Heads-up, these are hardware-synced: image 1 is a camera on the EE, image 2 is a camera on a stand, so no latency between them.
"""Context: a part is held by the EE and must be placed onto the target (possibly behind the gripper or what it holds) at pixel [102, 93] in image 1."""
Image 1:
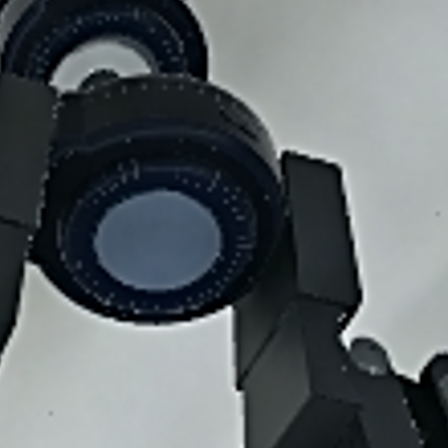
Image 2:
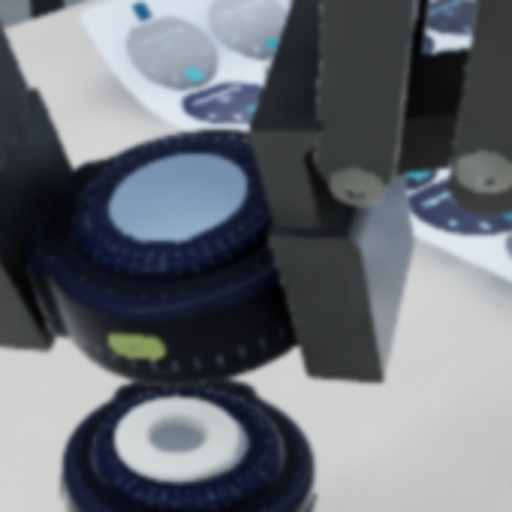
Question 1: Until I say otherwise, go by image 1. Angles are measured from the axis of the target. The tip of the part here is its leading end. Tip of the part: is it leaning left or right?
Right.
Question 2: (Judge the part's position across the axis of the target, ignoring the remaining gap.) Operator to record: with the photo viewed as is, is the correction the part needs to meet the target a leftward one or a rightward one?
Leftward
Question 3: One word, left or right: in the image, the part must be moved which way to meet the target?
left
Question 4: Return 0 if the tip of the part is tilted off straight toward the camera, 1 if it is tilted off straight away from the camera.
0
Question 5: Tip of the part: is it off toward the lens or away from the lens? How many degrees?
Toward the lens, 5°
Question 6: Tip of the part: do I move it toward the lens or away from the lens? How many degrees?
Away from the lens, 5°
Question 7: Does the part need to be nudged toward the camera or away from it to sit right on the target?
Toward it
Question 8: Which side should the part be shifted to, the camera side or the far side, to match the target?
The camera side, 2 mm.
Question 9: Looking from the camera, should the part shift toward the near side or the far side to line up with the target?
Near side
